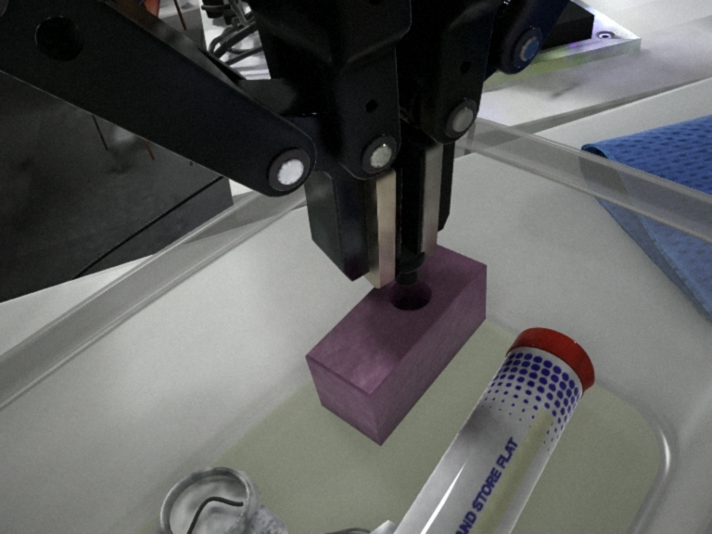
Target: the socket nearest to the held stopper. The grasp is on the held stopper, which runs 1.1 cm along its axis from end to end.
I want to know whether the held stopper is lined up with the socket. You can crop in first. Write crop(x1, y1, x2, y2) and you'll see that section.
crop(340, 230, 460, 350)
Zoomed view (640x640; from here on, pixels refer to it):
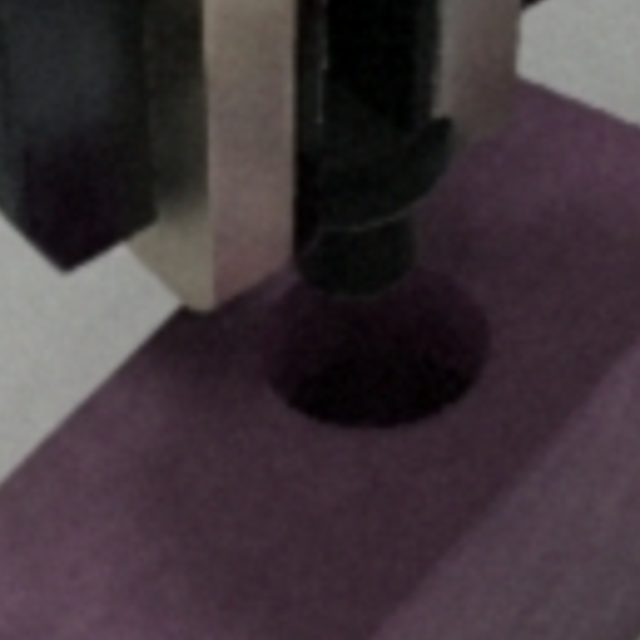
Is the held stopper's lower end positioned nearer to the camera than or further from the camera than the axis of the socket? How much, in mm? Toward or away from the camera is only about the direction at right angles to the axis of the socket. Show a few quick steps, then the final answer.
Lower end at [356, 260], socket at [373, 341]
Gap along the axis ≈ 2.0 mm
Pushed straight in, it lands at [360, 289]
Its miss has a component of 53.4 px further from the camera
Scale that way ≈ 15.11 px/mm
Offset = 53.4 / 15.11 = 3.5 mm
=> 3.5 mm further
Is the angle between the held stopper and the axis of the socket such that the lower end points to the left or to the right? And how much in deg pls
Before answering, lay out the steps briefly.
Lower end at [356, 260]
10 mm back along its center line: [336, 118]
If it were straight, that would be at [339, 109]
The difference has a component of 3.7 px to the left
At about 22.04 px/mm, that's 3.7 / 22.04 = 0.2 mm
Its upper end leans asin(0.2 / 10) = 1° that way, so its lower end points to the right
=> 1 deg right
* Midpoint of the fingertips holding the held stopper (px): [229, 114]
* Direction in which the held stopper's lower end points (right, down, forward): [0.16, 0.67, 0.73]
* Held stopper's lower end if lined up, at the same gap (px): [370, 313]
